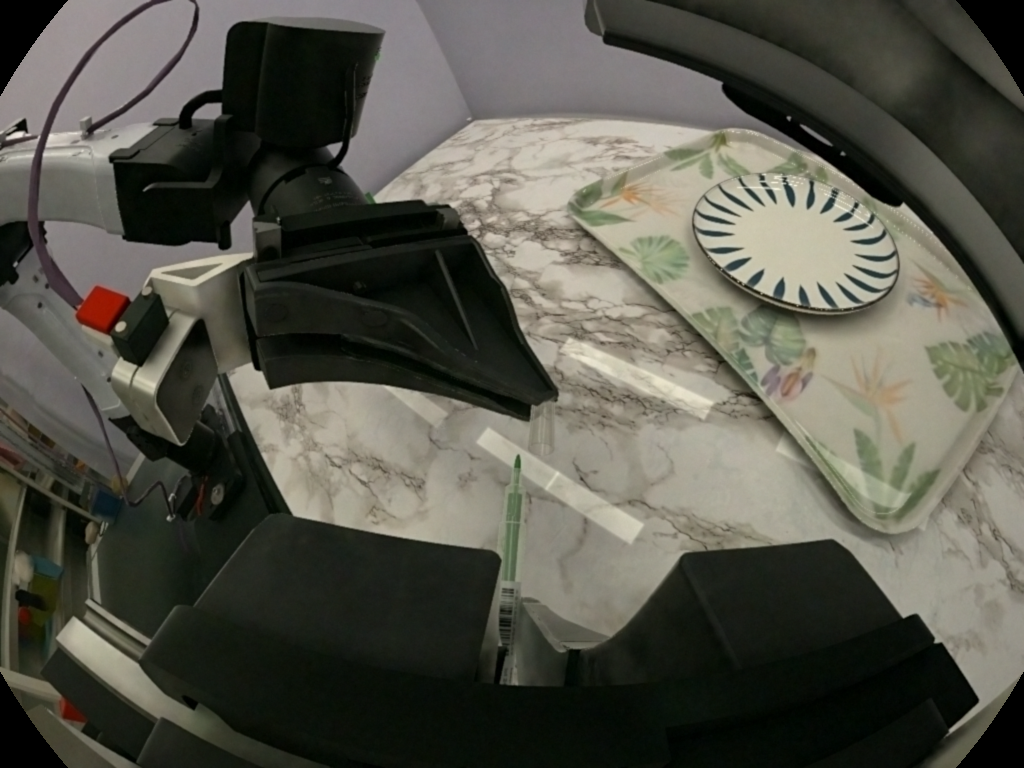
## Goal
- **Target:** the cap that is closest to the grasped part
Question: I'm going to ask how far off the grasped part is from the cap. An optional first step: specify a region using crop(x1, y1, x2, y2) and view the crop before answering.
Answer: crop(460, 410, 560, 510)
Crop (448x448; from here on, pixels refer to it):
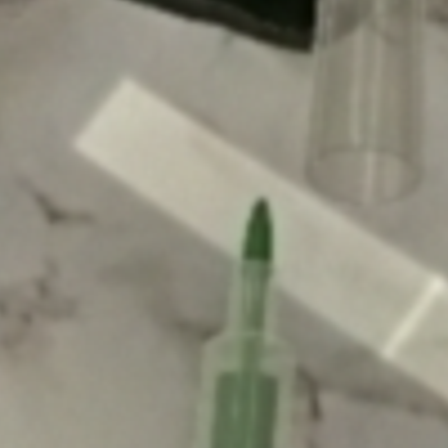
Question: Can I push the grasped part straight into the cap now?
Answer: Not yet. Swing the grasped part's rear end 11 degrees closer to the camera, pivoting on its leading end. Shift the grasped part 8.5 mm right. Then slide it straight in.
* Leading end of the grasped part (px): (262, 196)
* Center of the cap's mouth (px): (363, 176)
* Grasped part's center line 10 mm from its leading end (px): (253, 309)
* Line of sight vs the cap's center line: 60 degrees
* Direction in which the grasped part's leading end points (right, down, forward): [0.08, -0.88, 0.46]
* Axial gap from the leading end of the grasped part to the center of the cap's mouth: 2.5 mm
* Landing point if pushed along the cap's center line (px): (264, 171)
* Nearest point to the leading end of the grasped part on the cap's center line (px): (361, 201)
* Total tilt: 11 degrees
